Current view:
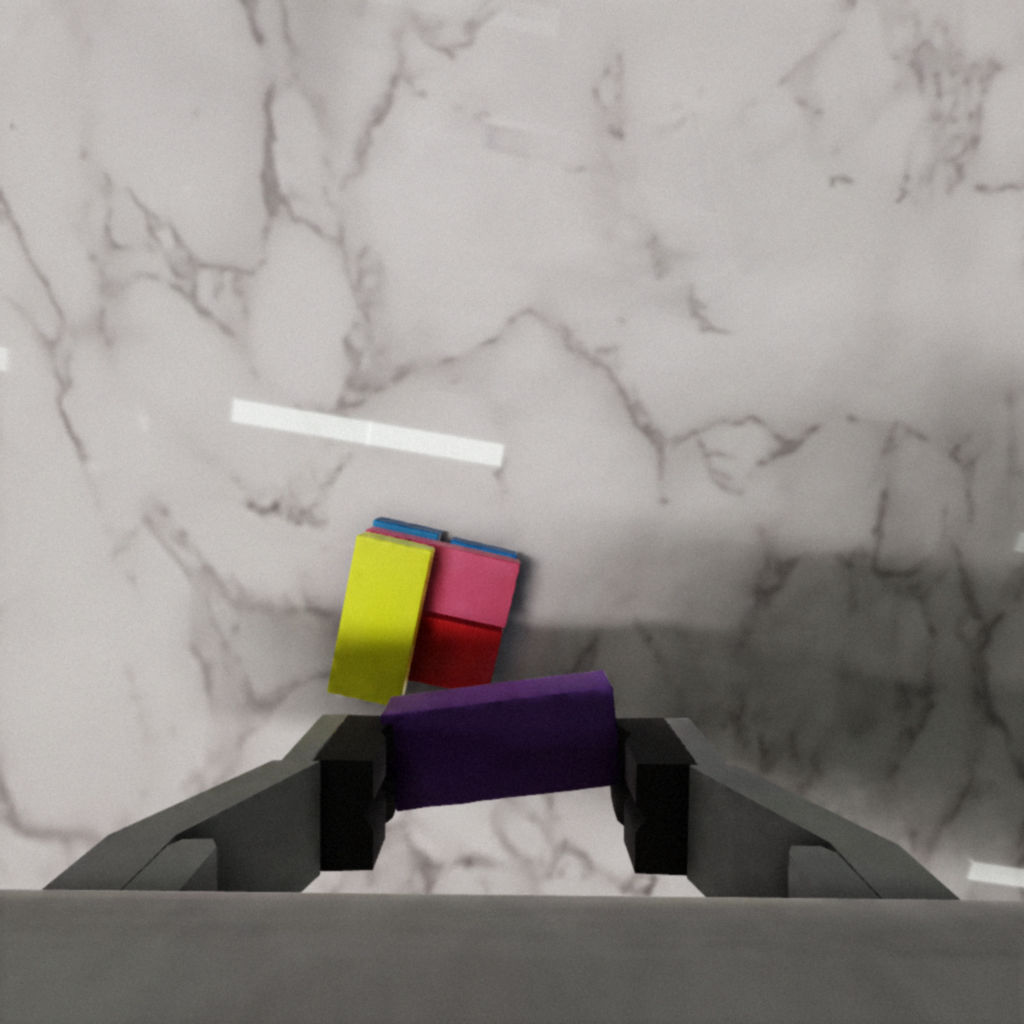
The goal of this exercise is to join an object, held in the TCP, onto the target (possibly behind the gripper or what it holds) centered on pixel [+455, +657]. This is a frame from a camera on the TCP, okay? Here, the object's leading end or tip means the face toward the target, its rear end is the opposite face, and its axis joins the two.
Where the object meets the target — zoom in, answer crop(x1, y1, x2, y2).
crop(350, 460, 730, 840)
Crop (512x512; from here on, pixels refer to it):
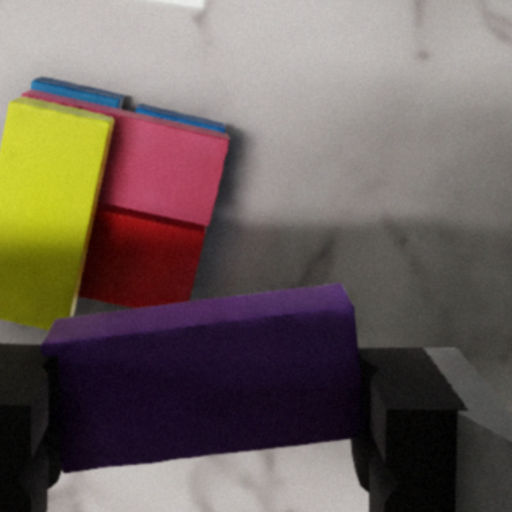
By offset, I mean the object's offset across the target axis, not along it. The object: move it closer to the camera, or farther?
Farther
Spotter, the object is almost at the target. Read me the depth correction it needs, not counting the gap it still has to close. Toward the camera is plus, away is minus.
-2.2 mm
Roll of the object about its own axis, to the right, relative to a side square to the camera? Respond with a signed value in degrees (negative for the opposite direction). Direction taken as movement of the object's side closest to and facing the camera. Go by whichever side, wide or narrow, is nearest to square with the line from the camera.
-9
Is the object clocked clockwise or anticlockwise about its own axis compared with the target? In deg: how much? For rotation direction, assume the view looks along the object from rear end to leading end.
20° anticlockwise
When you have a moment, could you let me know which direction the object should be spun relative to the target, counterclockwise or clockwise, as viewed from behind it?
Clockwise
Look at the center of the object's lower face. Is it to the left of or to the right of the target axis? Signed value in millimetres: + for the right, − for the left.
+13.5
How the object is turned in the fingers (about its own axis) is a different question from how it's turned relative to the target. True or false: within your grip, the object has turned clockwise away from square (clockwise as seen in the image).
False
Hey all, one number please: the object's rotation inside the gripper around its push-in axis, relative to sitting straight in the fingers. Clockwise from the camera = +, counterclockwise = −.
-8°
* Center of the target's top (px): [141, 265]
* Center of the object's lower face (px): [206, 360]
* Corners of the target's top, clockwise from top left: [95, 208], [207, 232], [186, 321], [76, 298]
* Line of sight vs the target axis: 26°
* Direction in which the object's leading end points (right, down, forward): [0.00, -0.10, 0.99]
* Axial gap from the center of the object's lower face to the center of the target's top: 32.5 mm
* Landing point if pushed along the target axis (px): [207, 264]
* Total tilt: 1°
